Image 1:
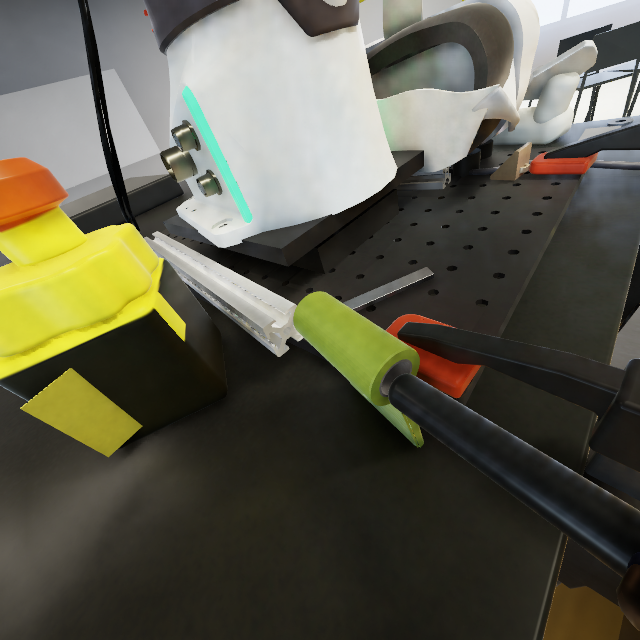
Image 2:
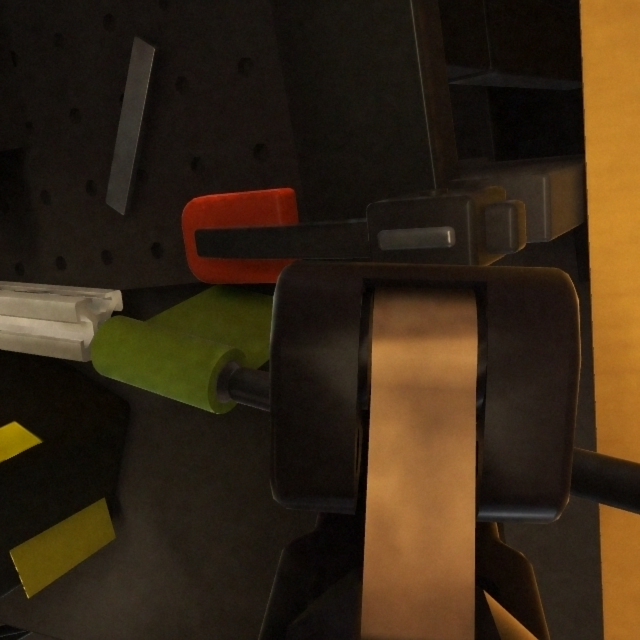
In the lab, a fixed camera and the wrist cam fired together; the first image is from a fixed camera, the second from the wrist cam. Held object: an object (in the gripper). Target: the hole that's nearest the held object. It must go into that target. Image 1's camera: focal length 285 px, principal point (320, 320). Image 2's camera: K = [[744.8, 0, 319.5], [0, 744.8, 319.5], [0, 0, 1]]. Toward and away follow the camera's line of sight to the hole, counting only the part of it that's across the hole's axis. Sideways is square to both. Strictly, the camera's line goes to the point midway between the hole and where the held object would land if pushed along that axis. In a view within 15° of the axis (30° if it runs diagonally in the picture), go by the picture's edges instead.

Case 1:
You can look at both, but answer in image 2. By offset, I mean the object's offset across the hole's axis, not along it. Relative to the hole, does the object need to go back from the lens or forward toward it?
Forward toward the lens, 2.1 mm.

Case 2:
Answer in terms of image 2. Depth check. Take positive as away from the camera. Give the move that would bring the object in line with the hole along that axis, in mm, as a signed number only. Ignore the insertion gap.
-2.1

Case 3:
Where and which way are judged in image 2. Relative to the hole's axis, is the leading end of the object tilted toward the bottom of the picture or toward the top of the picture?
down

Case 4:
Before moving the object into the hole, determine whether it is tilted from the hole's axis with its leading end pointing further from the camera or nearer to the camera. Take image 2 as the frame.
further
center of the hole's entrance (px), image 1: (396, 378)
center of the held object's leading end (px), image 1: (396, 385)
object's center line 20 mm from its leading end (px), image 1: (465, 432)
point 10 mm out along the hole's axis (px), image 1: (425, 401)
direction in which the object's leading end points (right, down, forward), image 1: [-0.58, -0.35, 0.74]
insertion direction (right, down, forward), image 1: [-0.54, -0.43, 0.73]
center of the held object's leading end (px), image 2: (234, 382)
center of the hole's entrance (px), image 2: (228, 381)
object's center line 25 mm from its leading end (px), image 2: (309, 402)
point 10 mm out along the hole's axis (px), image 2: (258, 390)
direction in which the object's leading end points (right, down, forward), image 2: [-0.83, -0.16, 0.53]
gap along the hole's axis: 0.0005 m
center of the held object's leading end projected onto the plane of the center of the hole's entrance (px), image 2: (232, 382)
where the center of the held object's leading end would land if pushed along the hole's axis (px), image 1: (394, 384)
